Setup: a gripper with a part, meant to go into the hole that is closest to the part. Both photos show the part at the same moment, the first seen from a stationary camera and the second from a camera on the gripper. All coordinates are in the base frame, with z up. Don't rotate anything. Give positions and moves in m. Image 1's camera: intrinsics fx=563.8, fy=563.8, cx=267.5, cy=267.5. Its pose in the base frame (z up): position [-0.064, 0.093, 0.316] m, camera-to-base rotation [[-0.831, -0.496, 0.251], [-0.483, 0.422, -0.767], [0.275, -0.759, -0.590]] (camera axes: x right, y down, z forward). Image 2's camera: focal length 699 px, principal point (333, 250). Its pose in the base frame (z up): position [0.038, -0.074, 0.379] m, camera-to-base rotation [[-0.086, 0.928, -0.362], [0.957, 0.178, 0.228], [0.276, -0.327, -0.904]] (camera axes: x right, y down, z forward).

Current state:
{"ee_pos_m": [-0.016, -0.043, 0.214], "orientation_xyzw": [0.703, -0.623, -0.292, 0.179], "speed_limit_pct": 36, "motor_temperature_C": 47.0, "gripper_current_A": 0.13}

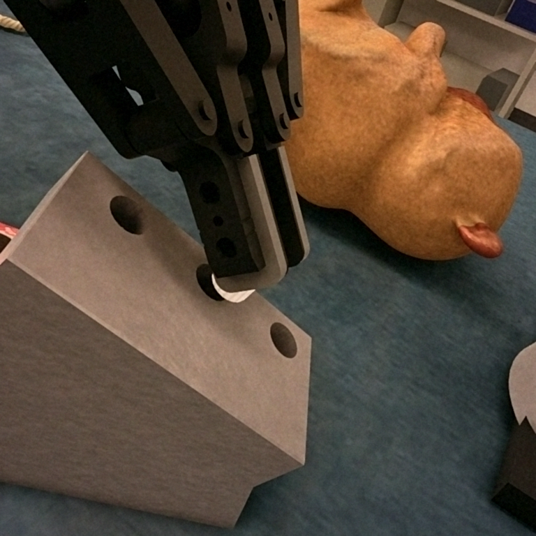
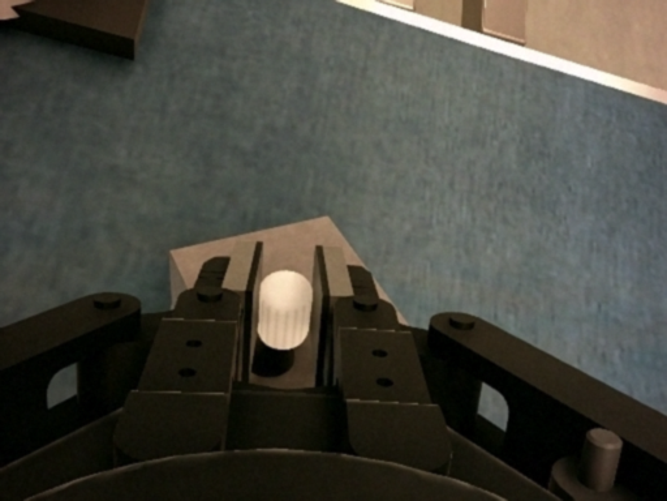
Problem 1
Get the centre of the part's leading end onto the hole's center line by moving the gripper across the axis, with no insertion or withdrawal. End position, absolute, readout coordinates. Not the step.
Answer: [-0.012, -0.046, 0.215]
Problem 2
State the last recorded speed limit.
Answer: 36%
